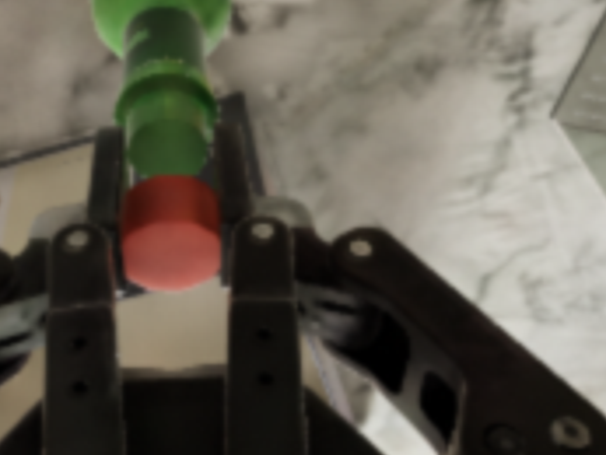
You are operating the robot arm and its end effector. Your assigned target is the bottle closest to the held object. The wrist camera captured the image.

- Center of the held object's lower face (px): (170, 211)
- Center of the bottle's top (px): (167, 152)
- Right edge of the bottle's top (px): (208, 151)
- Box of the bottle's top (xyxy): [127, 119, 207, 184]
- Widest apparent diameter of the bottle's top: 80 px
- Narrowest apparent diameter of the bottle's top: 65 px
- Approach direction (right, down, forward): [-0.03, -0.60, 0.80]
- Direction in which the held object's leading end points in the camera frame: [-0.04, -0.64, 0.77]
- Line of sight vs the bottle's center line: 37 degrees
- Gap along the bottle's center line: 21.8 mm
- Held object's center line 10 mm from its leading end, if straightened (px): (171, 241)
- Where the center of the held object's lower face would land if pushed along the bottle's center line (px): (169, 154)
